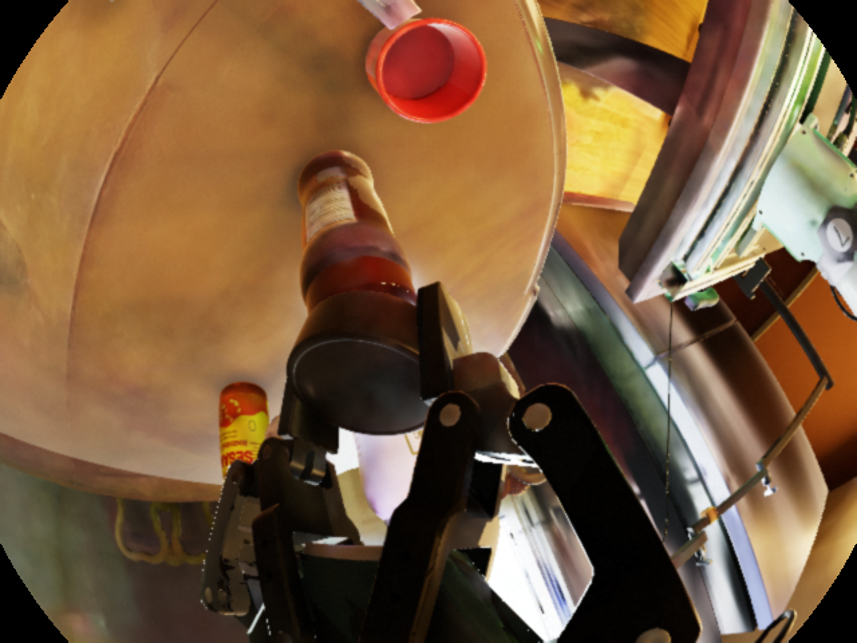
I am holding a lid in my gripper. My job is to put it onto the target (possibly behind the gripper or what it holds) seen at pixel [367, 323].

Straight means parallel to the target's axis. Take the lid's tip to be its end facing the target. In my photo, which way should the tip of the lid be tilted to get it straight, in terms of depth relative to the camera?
Toward the camera
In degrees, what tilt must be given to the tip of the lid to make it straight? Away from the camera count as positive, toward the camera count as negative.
-15°
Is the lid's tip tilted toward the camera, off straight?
No.
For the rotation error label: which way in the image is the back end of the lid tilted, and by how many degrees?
Left, 20°
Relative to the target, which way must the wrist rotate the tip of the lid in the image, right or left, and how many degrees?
Left, 20 degrees
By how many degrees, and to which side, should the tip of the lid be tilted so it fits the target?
20° to the left
